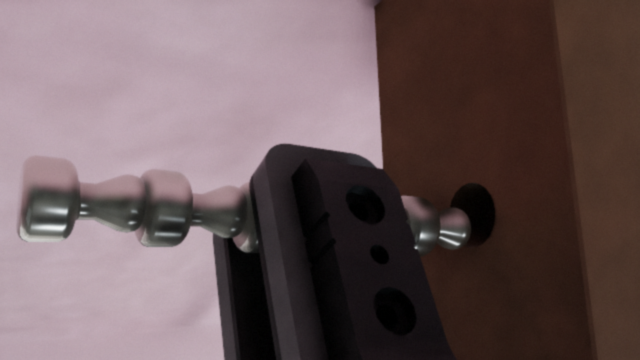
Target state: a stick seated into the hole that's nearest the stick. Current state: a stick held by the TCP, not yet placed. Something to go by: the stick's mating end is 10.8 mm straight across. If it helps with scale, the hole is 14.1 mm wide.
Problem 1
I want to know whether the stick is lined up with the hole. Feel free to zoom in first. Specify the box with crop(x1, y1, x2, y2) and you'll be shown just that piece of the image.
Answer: crop(380, 170, 530, 320)
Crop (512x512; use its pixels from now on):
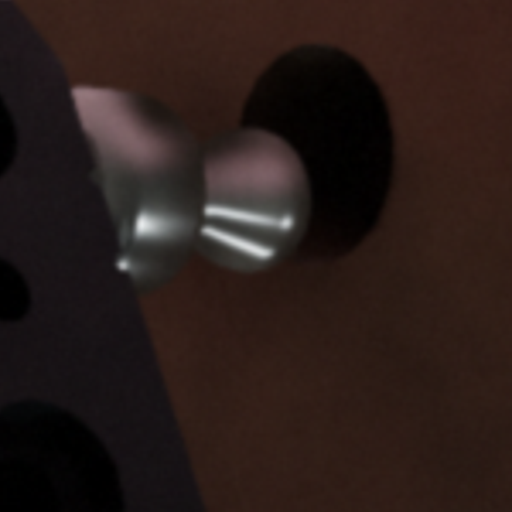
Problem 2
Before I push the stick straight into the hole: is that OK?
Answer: Not yet. Shift the stick 3.0 mm toward the top of the picture and 1.9 mm to the far side. Then push it straight in.
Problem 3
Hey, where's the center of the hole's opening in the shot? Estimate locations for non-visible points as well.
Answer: (310, 153)
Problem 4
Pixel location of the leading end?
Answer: (271, 200)
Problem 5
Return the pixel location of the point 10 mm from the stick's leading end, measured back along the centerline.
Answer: (145, 194)
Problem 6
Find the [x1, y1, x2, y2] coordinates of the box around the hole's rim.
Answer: [236, 43, 393, 264]
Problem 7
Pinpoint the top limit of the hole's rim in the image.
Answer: (314, 43)
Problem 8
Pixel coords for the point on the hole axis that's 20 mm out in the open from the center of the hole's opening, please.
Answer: (53, 139)
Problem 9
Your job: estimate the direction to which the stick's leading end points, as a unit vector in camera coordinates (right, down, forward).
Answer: [0.86, 0.08, 0.50]
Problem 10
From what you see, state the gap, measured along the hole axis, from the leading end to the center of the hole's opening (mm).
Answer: 4.9
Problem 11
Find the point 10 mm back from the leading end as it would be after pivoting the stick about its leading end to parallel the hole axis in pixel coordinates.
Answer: (141, 195)
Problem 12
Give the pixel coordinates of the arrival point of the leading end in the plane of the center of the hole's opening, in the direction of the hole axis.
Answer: (330, 202)
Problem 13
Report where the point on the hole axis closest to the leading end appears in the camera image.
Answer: (251, 150)
